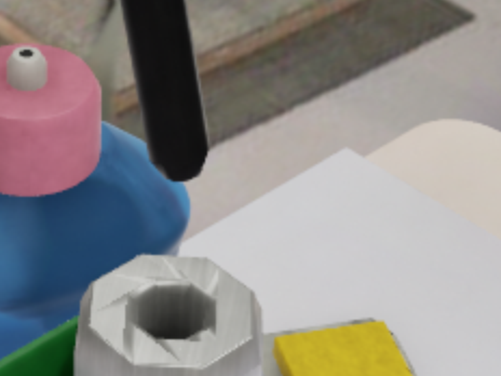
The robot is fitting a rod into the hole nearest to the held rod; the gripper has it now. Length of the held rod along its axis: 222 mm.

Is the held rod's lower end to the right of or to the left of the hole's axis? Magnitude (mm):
0.6 mm right
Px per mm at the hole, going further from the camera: 5.3
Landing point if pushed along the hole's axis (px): (175, 312)
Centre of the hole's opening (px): (171, 308)
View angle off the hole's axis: 48°

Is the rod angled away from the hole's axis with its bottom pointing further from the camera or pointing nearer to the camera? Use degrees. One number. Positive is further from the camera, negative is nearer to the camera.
-15
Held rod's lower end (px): (183, 176)

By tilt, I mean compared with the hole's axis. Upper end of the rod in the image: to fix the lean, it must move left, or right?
right
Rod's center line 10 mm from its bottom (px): (170, 98)
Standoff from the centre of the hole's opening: 22.0 mm

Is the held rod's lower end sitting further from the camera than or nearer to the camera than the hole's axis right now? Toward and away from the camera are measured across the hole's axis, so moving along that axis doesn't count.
Nearer
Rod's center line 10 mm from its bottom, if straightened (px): (187, 107)
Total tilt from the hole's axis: 19°
